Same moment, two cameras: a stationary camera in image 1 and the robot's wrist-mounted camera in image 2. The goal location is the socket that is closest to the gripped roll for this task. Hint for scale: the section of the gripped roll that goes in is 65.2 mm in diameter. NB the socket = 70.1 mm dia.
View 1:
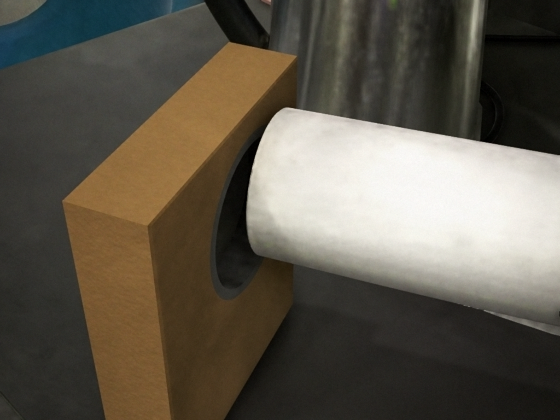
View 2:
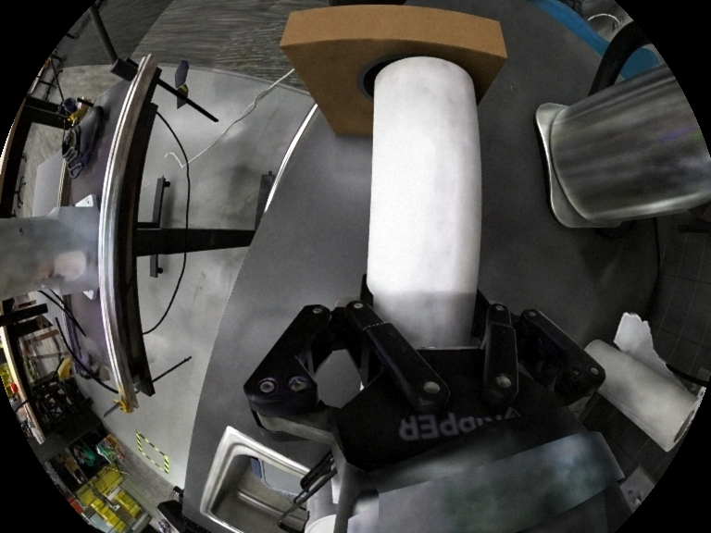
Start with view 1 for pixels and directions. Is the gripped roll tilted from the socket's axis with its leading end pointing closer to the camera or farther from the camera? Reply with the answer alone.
Closer
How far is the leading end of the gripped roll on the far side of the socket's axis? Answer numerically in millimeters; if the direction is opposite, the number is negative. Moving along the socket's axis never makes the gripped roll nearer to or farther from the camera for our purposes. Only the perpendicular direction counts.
-3
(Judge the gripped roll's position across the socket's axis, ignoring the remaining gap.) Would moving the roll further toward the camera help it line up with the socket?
No
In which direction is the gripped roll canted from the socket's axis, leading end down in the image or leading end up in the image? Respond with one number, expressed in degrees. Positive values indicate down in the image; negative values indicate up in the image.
3
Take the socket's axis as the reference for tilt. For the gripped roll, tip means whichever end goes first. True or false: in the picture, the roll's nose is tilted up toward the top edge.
False
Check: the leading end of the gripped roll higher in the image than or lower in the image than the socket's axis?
Higher
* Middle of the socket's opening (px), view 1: [251, 212]
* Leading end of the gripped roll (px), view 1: [273, 181]
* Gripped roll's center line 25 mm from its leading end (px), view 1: [328, 192]
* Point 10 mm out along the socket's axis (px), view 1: [271, 218]
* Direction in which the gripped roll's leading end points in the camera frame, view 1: [-0.94, -0.20, 0.28]
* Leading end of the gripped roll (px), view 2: [423, 86]
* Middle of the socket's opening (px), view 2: [411, 87]
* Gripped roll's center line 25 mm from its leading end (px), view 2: [425, 118]
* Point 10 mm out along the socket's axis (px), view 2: [411, 98]
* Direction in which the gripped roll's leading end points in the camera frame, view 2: [0.04, -0.99, -0.09]
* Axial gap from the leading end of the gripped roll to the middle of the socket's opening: 7 mm
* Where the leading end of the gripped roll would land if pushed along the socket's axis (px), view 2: [424, 78]
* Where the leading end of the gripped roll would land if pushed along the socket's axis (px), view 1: [257, 177]
